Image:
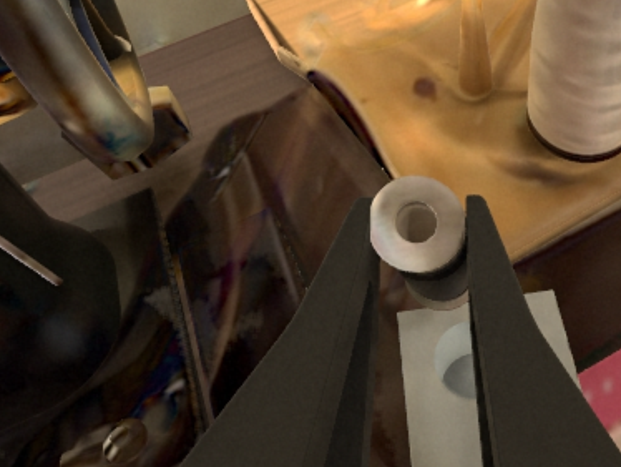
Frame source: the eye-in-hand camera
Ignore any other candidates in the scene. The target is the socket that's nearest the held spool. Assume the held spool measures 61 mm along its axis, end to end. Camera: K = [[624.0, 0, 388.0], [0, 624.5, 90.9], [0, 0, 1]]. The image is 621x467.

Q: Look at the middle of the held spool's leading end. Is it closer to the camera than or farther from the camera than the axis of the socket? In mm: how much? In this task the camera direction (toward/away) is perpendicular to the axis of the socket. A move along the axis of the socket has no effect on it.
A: farther, 10 mm

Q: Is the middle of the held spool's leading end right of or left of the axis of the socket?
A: left

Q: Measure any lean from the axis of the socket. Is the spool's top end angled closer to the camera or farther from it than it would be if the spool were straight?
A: It's angled closer to the camera.
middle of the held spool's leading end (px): (441, 273)
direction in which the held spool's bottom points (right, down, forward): [0.16, 0.40, 0.90]
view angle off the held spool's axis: 9 deg
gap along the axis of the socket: 35 mm
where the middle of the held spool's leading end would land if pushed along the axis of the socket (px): (451, 328)
